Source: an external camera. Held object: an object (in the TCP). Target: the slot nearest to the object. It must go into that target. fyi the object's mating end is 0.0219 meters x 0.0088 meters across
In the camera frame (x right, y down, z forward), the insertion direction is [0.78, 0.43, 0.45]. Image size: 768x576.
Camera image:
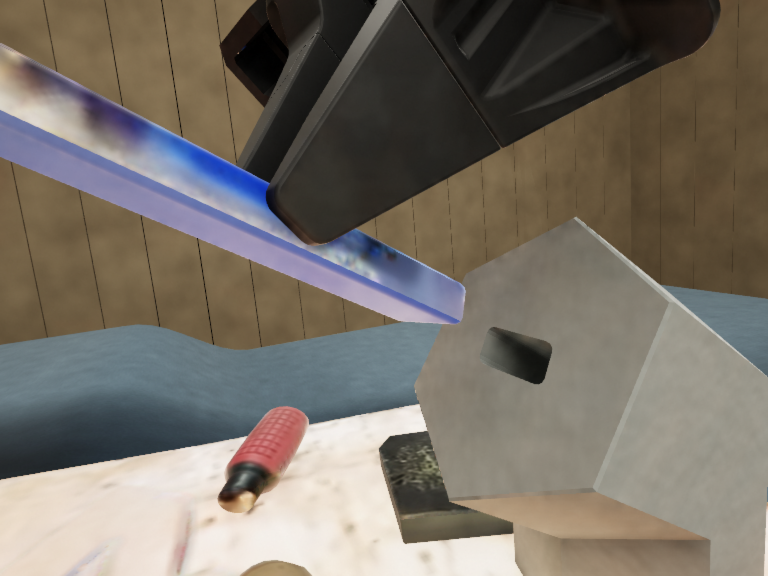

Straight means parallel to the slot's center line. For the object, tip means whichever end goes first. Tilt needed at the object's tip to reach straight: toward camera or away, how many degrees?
Toward, 7°
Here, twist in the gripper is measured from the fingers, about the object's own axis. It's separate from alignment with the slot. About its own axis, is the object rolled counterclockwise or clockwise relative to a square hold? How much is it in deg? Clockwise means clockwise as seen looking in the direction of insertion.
clockwise, 1°
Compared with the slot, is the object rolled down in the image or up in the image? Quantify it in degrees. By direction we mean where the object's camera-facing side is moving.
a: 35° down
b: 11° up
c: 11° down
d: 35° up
b
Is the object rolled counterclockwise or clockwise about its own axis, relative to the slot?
counterclockwise
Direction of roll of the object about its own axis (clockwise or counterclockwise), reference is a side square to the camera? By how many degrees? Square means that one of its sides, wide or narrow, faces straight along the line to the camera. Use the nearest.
counterclockwise, 16°
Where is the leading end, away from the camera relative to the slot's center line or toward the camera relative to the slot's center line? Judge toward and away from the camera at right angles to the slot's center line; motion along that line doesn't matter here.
away
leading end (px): (433, 305)
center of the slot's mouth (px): (513, 353)
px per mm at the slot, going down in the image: 4.4
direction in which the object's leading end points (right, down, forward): [0.76, 0.34, 0.56]
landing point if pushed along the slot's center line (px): (505, 346)
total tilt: 8°
